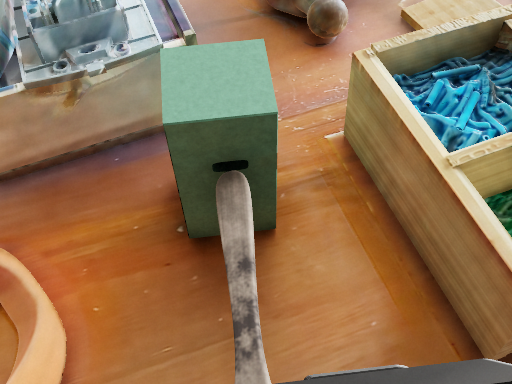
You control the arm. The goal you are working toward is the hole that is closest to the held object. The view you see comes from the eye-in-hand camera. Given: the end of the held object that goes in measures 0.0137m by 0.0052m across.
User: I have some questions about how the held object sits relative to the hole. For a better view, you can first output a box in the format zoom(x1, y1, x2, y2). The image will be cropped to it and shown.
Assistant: zoom(170, 130, 320, 280)
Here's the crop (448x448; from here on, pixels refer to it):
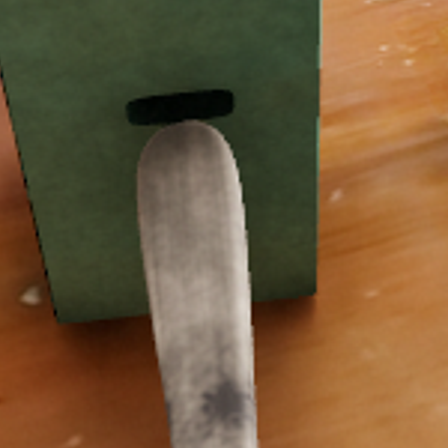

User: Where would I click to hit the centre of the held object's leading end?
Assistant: [182, 131]

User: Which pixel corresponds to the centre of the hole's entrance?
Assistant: [180, 107]

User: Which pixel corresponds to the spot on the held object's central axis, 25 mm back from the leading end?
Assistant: [196, 270]

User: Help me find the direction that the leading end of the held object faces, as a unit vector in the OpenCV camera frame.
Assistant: [-0.10, -0.73, 0.68]

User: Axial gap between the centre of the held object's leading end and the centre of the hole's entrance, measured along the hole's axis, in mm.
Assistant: 4 mm

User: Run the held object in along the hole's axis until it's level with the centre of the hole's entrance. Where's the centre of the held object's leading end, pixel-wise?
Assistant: [179, 107]

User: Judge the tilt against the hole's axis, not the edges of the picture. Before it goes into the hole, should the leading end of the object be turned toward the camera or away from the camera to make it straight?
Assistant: toward

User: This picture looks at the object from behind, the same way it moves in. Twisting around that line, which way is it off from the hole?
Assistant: Counterclockwise.

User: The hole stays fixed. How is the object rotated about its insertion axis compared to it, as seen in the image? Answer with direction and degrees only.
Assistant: counterclockwise 10 degrees

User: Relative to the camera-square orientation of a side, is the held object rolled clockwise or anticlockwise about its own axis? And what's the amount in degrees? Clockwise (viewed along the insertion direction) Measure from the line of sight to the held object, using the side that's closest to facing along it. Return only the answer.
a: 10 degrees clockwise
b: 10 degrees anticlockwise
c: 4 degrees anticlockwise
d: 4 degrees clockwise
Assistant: b

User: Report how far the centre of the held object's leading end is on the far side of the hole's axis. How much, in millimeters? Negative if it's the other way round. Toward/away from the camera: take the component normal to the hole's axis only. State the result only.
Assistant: 0
